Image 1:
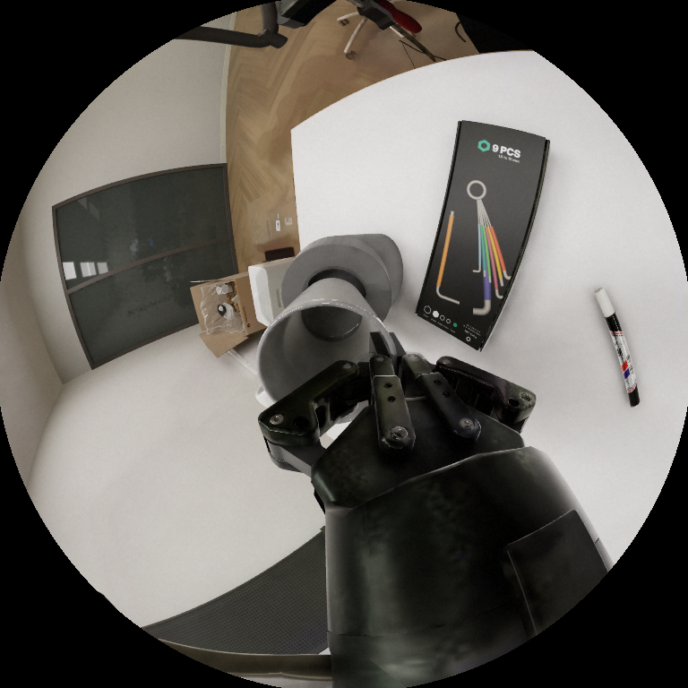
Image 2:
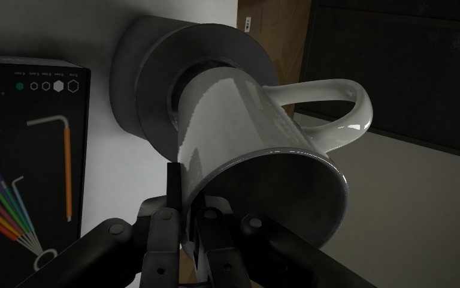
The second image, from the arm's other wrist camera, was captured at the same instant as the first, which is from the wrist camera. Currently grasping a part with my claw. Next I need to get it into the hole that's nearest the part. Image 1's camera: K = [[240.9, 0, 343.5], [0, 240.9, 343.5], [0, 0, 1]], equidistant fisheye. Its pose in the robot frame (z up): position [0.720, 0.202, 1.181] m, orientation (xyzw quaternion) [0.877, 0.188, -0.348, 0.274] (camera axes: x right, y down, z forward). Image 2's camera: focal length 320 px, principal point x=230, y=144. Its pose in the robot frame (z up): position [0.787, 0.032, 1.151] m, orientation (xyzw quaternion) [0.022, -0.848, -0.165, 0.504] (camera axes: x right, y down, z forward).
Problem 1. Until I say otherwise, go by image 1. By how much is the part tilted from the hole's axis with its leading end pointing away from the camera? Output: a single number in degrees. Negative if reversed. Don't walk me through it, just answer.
14.0
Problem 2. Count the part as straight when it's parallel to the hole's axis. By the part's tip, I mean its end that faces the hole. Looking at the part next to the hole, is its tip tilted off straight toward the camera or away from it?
Its tip is tilted off away from the camera.
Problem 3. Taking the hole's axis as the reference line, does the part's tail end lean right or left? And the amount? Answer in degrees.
1.8° right
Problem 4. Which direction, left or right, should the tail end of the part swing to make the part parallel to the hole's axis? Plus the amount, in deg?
1.8° left
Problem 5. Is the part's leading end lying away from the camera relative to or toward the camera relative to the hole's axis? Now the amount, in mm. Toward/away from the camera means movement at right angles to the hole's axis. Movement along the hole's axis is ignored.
0.2 mm away
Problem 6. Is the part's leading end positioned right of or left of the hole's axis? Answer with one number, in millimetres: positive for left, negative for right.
0.6
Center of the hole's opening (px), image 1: x=335, y=298
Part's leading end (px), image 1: x=332, y=310
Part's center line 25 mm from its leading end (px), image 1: x=331, y=317
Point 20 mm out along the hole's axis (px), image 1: x=333, y=306
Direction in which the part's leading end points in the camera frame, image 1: [-0.02, -0.41, 0.91]
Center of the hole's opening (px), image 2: x=212, y=102
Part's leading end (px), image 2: x=221, y=108
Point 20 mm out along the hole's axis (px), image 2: x=218, y=106
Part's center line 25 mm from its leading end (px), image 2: x=227, y=123
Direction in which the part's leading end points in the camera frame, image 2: [-0.19, -0.52, 0.83]
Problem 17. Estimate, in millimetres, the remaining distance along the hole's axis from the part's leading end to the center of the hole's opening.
Unclear at this size: probably 6 to 35 mm. A closer look would settle it.
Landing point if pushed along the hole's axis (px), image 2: x=213, y=102
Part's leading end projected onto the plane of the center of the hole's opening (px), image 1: x=334, y=298
